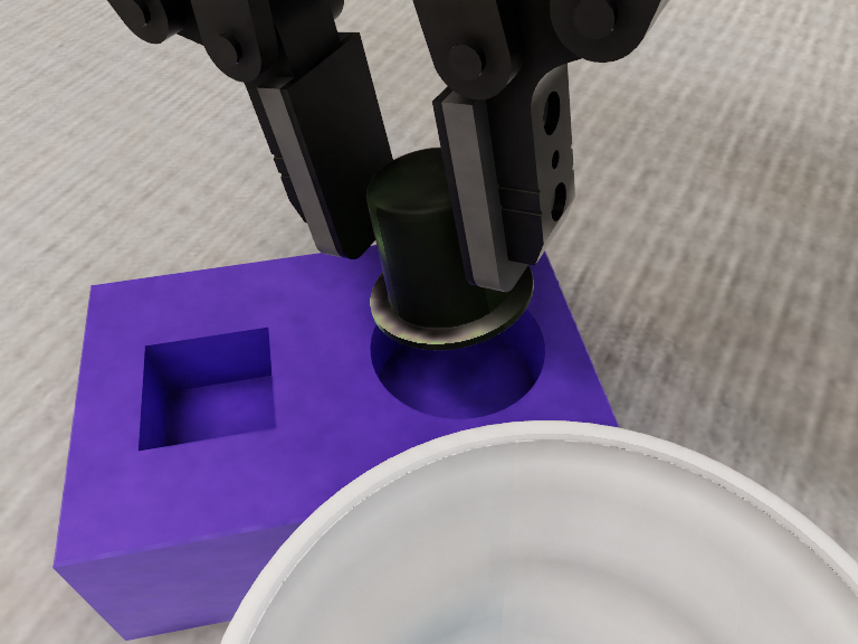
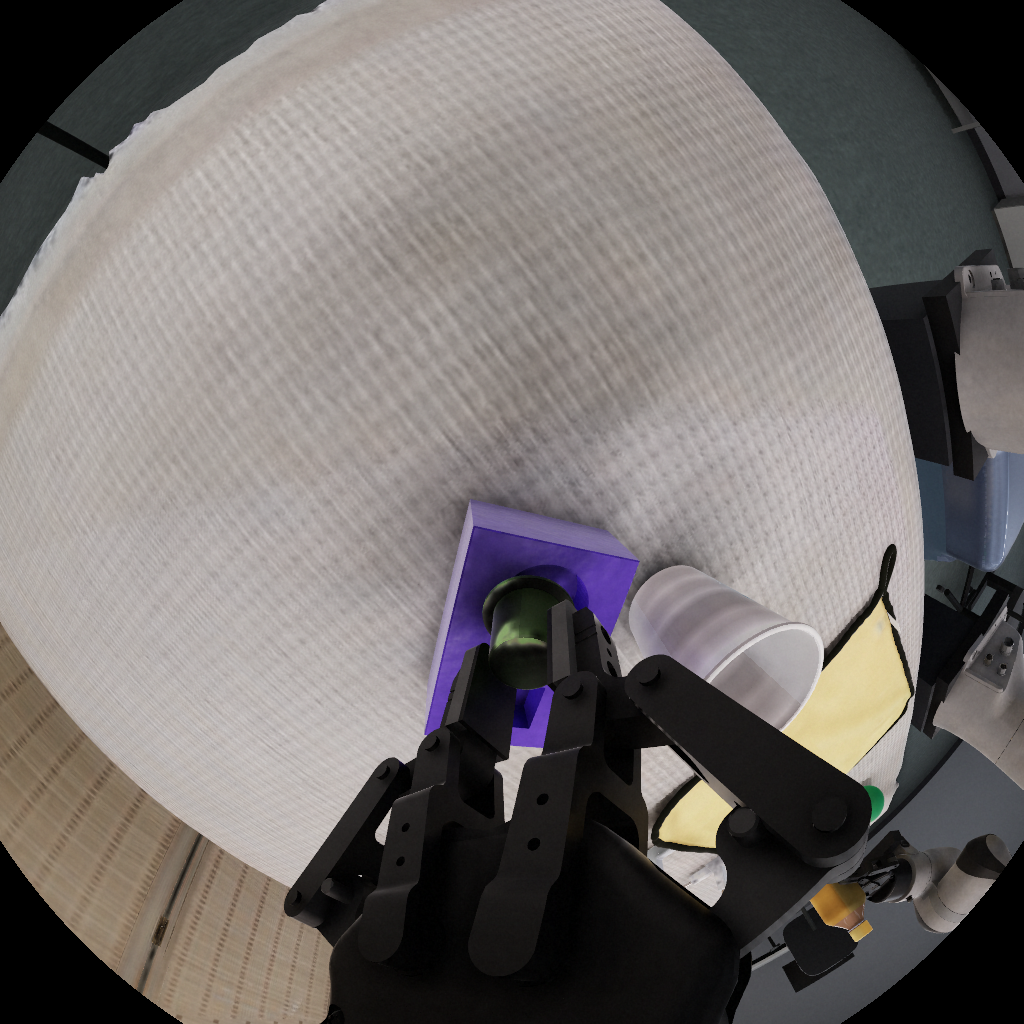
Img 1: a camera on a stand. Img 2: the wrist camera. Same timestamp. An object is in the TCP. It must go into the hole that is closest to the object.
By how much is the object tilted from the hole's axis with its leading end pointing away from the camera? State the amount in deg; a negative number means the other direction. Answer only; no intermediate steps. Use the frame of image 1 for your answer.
-7.4
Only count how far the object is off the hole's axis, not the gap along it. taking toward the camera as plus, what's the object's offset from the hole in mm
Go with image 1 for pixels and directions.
-7 mm
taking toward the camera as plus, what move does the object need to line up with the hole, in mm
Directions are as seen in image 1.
+7 mm
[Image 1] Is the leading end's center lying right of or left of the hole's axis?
Left
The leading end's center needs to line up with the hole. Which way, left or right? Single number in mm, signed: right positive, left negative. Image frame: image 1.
1
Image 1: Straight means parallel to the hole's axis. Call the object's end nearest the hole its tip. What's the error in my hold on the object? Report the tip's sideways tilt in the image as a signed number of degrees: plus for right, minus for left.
10.3°
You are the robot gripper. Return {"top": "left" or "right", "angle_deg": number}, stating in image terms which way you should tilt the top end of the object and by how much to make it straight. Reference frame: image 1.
{"top": "right", "angle_deg": 10.3}
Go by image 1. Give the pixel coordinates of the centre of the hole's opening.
(457,345)
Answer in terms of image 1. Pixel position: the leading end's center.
(451,293)
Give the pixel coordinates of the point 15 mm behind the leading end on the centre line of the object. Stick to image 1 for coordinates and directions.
(439,235)
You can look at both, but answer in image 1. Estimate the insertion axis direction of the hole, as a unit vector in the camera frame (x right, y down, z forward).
[0.01, 0.65, 0.76]
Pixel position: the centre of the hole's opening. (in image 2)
(543,607)
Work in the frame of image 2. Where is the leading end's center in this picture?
(529,614)
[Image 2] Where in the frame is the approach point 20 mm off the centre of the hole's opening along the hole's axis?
(554,634)
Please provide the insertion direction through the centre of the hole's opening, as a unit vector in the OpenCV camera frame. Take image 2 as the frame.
[-0.12, -0.27, 0.96]
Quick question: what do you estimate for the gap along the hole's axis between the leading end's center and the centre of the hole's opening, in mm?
8 mm
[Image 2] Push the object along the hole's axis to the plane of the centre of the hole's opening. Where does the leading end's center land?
(525,604)
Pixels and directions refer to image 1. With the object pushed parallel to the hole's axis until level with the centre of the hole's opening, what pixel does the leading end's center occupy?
(451,318)
